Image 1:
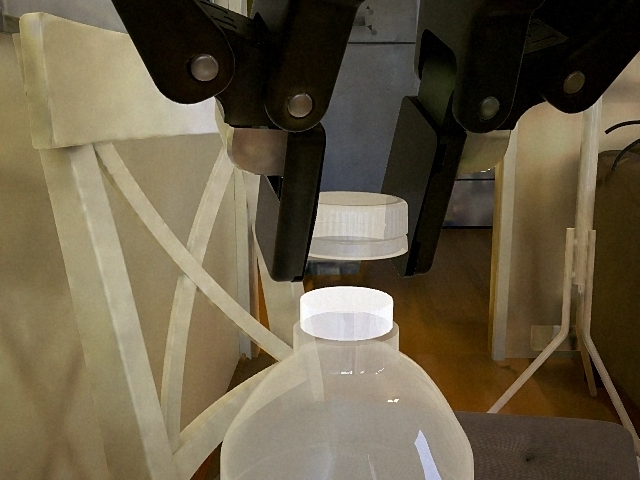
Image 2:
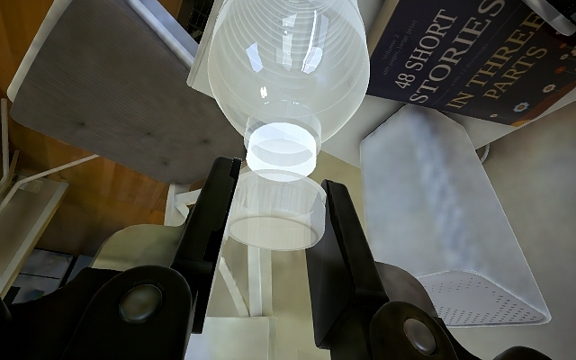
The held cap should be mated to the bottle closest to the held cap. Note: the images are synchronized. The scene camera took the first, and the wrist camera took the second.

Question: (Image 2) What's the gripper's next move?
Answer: It's lined up and straight, so slide it straight on.
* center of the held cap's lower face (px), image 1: (347, 247)
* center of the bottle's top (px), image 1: (346, 298)
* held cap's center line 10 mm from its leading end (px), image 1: (349, 204)
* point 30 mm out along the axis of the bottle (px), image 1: (347, 171)
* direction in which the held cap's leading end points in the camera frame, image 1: [-0.02, 0.98, 0.19]
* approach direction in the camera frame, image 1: [0.00, 0.98, 0.21]
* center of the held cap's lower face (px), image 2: (277, 197)
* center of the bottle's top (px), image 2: (281, 163)
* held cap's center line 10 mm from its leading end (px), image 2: (273, 230)
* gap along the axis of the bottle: 12.4 mm
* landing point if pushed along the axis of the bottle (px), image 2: (280, 162)
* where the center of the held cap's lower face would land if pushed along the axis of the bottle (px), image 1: (347, 298)
